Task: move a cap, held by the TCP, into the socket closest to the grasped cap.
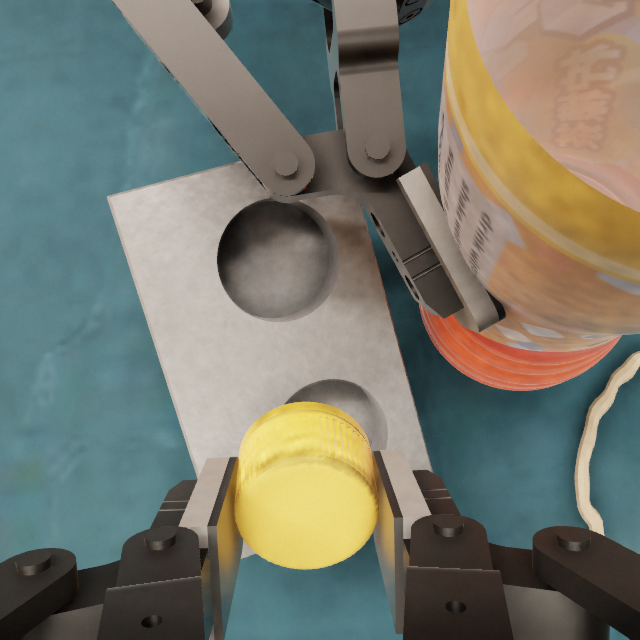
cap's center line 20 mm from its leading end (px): (307, 516)
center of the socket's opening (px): (330, 438)
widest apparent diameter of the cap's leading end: 132 px
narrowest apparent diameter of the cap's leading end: 110 px

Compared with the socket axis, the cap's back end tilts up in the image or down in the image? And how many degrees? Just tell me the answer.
down, 18°

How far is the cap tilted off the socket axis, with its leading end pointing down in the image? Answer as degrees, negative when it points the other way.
-18
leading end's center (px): (305, 459)

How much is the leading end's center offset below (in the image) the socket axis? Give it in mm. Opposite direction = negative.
-3.7

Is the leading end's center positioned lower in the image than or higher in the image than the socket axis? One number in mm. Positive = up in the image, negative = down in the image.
3.7
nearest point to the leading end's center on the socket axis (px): (361, 471)
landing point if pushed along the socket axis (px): (283, 427)
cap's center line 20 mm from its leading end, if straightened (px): (324, 487)
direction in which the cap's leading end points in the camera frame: [-0.04, -0.40, 0.92]

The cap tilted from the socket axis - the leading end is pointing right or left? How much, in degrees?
right, 10°
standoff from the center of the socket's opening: 30.6 mm
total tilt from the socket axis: 21°
